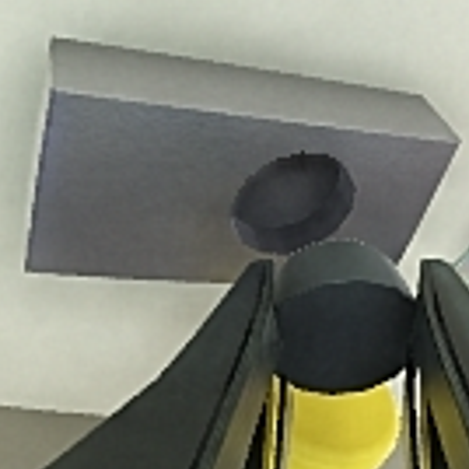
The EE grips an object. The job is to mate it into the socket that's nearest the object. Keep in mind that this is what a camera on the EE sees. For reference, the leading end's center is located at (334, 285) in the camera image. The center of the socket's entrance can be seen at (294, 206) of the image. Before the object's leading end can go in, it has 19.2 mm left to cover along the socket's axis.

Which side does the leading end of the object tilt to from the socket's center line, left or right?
right

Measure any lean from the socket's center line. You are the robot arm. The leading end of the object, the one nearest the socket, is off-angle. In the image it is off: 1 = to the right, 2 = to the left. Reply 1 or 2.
1

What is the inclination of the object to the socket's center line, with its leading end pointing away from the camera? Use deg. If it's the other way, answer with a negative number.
10.3

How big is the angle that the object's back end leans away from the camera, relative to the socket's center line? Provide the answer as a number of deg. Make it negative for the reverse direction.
-10.3

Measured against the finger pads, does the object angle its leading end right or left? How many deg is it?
6.4° left

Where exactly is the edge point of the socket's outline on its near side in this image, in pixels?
(272, 160)

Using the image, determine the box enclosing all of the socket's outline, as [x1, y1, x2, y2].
[231, 152, 354, 254]

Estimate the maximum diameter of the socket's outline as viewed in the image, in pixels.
130

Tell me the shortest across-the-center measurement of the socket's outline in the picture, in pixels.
93

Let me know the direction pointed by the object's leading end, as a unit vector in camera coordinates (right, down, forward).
[-0.08, -0.45, 0.89]

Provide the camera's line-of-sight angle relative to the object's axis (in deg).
42.1

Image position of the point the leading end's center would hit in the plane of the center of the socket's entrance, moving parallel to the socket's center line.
(294, 204)

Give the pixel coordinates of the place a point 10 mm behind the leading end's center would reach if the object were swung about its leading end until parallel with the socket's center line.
(360, 335)
